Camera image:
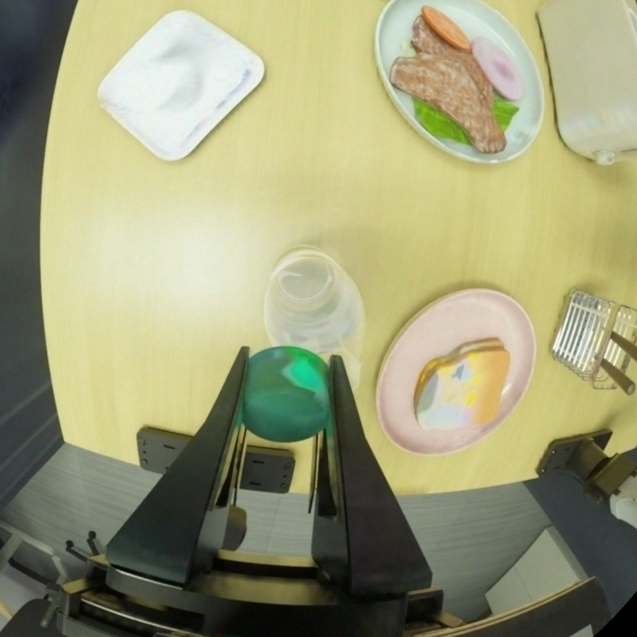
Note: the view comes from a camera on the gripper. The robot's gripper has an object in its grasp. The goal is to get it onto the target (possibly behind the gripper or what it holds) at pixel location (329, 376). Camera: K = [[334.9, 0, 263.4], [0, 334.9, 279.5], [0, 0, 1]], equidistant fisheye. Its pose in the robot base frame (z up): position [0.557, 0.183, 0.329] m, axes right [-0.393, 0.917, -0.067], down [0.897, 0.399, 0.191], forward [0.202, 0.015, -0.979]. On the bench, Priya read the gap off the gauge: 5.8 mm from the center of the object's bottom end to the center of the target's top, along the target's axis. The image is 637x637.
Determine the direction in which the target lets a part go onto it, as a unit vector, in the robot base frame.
[0.00, 0.00, -1.00]

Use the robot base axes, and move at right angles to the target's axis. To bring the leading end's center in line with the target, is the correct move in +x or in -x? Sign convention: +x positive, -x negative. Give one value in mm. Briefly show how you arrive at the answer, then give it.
Move right ≈ 15.9 mm, along [-0.53, 0.85, 0.00]
Move away from the camera ≈ 4.1 mm, along [0.85, 0.53, 0.00]
x: 15.9 × -0.53 + 4.1 × 0.85 = -4.9 mm
Final answer: -4.9

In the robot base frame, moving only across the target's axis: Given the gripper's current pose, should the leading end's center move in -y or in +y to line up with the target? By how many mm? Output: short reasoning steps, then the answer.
Move right ≈ 15.9 mm, along [-0.53, 0.85, 0.00]
Move away from the camera ≈ 4.1 mm, along [0.85, 0.53, 0.00]
y: 15.9 × 0.85 + 4.1 × 0.53 = 15.7 mm
Final answer: +y, 15.7 mm

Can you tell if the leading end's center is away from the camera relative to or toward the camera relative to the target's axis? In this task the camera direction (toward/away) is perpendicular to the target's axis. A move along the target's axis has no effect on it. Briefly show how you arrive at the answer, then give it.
Leading end at (286, 379), target at (329, 376)
Gap along the axis ≈ 5.8 mm
Pushed straight on, it lands at (286, 371)
Its miss has a component of 9.6 px toward the camera
Scale that way ≈ 2.35 px/mm
Offset = 9.6 / 2.35 = 4.1 mm
Final answer: toward

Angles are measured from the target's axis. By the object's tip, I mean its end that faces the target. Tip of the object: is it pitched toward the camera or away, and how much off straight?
Toward, 18°

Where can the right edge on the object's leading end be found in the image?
(330, 375)

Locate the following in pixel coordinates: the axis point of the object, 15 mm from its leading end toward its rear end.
(284, 411)

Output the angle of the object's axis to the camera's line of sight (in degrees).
47 degrees

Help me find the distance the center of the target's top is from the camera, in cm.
12.8 cm

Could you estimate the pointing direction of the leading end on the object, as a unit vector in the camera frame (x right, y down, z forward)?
[0.08, -0.49, 0.87]

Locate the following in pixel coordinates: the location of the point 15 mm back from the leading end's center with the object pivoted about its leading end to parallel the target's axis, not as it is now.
(285, 400)

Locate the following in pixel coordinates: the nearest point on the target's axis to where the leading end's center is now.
(331, 383)

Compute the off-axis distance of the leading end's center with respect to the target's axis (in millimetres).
16.5 mm
